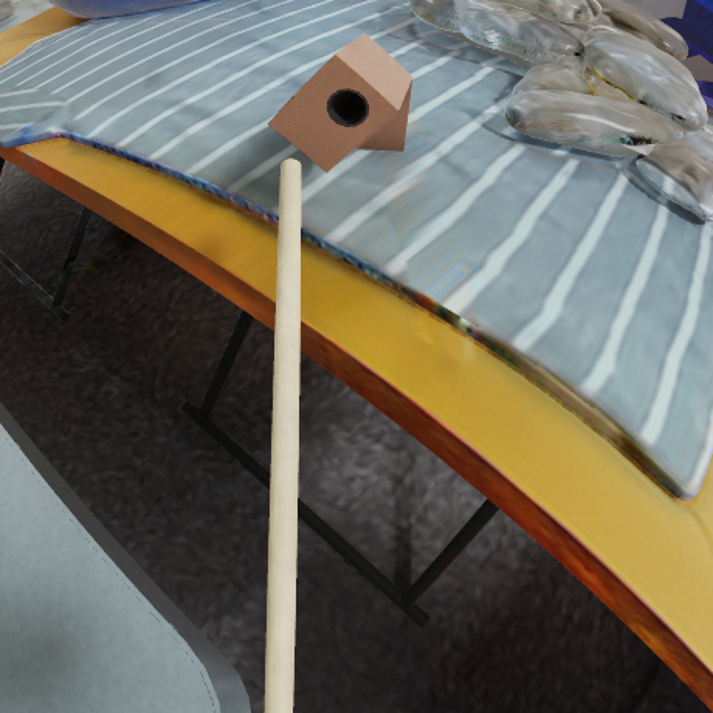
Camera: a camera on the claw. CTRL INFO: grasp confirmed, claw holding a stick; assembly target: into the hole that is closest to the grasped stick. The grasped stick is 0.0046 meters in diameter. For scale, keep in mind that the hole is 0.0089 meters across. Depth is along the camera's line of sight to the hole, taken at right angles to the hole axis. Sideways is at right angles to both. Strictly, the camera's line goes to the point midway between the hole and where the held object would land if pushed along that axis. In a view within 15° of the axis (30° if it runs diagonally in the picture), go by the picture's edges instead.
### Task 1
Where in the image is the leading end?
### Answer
(291, 163)
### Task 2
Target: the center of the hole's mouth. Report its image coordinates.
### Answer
(347, 108)
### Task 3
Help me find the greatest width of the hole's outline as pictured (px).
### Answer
37
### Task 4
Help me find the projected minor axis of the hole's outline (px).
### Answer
32
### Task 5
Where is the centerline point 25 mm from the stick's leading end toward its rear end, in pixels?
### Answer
(289, 244)
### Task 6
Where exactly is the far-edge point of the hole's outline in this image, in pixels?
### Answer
(337, 120)
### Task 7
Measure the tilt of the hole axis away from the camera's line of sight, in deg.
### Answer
18
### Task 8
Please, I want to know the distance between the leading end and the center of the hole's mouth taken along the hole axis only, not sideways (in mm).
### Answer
18.8
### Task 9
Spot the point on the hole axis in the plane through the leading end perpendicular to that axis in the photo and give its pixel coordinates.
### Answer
(332, 128)
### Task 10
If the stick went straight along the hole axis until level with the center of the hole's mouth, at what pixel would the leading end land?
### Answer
(310, 138)
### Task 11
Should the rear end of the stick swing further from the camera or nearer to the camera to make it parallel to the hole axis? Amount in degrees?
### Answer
11° nearer
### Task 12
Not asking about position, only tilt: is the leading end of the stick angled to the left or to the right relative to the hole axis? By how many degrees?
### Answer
22° left
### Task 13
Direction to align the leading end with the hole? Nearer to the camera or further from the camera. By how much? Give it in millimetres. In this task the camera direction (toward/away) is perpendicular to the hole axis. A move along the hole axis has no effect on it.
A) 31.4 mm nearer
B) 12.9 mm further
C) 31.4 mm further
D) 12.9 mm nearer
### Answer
D
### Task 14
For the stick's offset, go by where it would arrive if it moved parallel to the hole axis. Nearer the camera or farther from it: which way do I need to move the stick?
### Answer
Nearer the camera.
